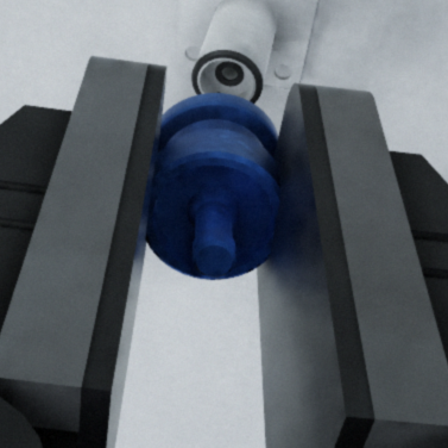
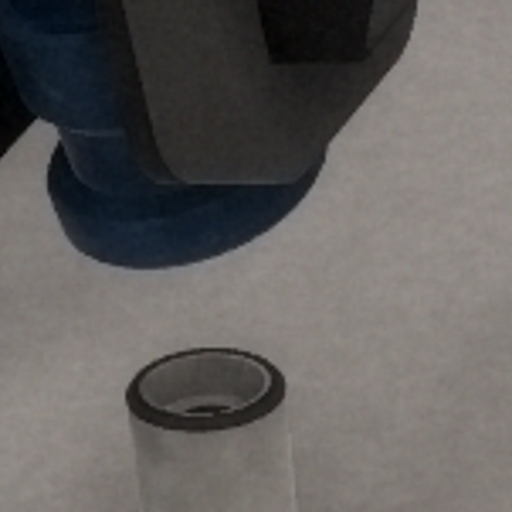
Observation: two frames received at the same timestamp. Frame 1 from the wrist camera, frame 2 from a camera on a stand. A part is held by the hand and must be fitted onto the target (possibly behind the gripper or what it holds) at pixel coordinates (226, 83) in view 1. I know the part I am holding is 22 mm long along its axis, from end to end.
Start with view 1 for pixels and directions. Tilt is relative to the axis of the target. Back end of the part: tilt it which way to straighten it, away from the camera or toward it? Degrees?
Away from the camera, 15°
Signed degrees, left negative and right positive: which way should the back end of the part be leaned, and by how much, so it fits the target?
-7°
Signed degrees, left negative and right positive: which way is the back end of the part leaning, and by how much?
+7°
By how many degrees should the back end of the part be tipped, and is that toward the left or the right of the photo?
7°, toward the left.
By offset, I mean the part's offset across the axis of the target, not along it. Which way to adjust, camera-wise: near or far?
Near.
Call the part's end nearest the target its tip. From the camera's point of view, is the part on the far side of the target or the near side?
The far side
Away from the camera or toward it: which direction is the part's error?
Away from the camera.
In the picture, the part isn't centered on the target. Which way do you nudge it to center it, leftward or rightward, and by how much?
Leftward, 0.8 mm
